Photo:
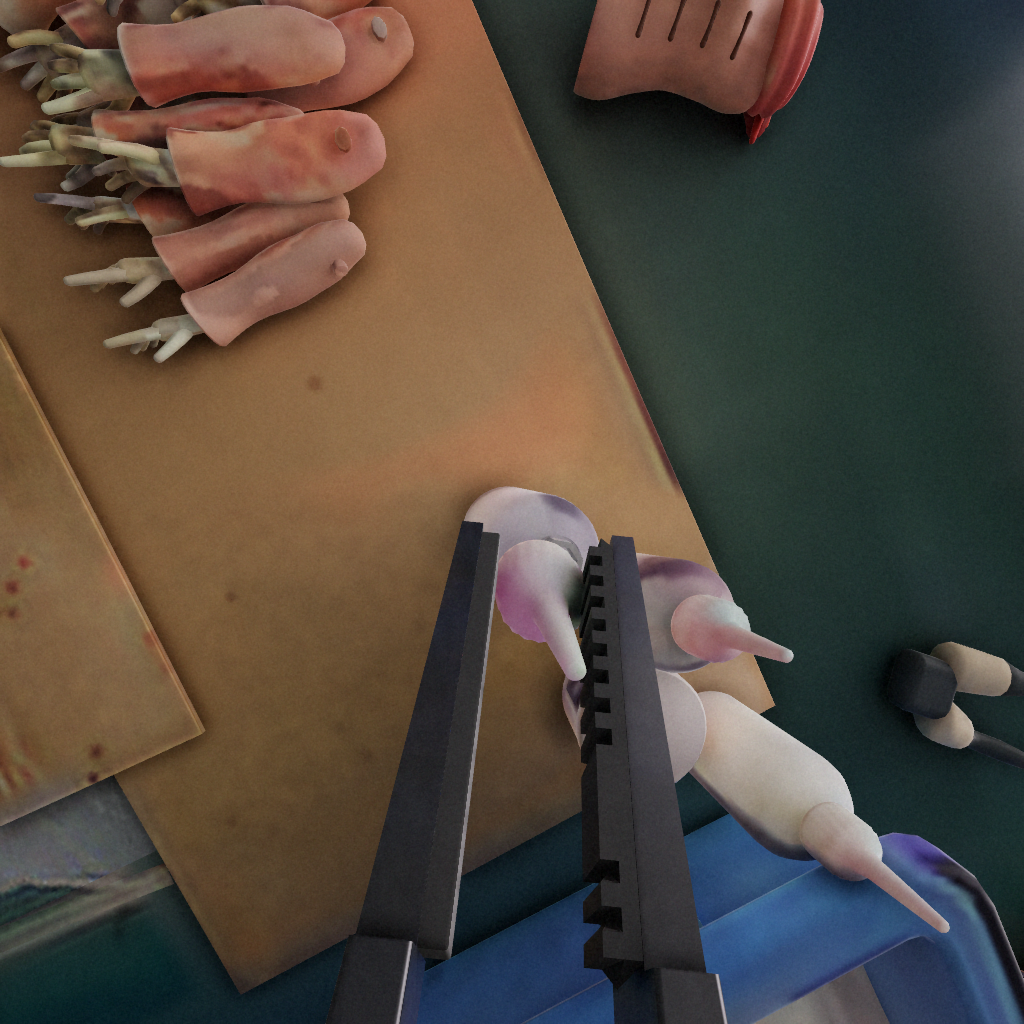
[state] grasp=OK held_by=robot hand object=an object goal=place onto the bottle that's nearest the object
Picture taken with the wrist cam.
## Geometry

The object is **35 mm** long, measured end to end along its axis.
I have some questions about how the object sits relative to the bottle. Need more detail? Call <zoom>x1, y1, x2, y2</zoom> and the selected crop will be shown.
<zoom>430, 490, 630, 690</zoom>
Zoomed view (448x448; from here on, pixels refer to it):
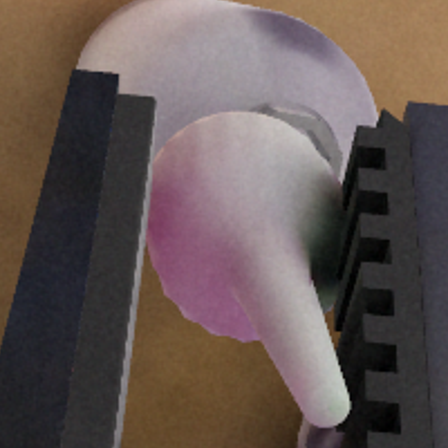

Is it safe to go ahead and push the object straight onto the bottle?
Not yet. Tilt the object's back end 9 degrees up in the image, pivoting on its leading end. Shift the object 10.0 mm right and 1.8 mm down in the image. Then guide it straight on.

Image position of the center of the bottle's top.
[287, 167]

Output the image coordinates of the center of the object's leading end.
[235, 201]

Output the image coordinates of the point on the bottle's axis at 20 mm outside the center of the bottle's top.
[327, 201]

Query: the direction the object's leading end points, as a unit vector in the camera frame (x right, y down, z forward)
[-0.10, -0.21, 0.97]

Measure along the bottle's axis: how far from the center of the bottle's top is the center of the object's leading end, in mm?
Hard to tell from nearly end-on: roughly 17 to 32 mm. A look from the side would settle it.

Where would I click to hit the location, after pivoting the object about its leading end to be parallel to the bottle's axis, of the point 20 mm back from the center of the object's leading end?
[276, 255]

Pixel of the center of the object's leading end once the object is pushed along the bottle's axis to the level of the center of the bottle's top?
[197, 152]

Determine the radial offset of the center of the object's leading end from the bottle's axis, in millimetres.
10.2
